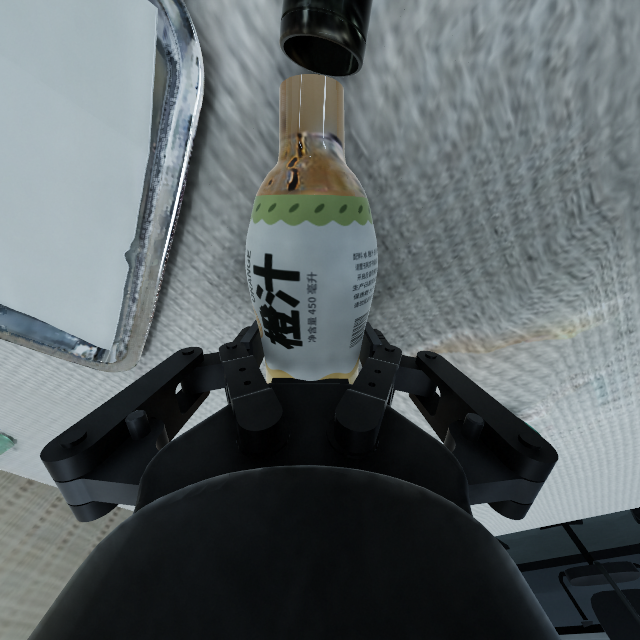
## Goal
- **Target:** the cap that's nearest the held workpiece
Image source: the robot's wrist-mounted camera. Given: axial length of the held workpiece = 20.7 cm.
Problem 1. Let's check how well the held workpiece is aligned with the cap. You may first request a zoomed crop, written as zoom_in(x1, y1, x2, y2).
zoom_in(210, 0, 540, 330)
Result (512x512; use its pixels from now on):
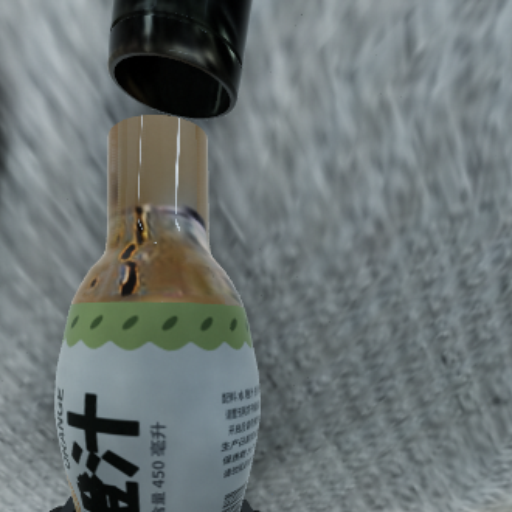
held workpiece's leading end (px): (157, 141)
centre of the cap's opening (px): (173, 90)
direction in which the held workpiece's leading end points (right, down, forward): [0.01, -0.90, -0.44]
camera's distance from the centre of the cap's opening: 13.0 cm
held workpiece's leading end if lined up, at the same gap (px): (167, 140)
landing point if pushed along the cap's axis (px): (163, 92)
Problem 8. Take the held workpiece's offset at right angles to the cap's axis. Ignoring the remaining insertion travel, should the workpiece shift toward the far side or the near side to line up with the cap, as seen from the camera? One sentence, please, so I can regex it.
It should shift toward the near side.
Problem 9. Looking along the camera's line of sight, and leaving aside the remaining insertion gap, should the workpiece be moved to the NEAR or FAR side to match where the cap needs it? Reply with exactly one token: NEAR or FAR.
NEAR
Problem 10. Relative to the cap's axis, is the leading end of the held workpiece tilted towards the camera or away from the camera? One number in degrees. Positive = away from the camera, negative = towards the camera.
6
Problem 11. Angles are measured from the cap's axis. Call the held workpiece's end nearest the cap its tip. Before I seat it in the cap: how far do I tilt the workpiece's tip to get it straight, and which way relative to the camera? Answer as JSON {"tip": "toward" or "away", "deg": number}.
{"tip": "toward", "deg": 6}
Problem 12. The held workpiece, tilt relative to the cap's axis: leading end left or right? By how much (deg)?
9° left
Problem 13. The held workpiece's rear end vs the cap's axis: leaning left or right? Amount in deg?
9° right
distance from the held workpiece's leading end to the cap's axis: 0.0035 m
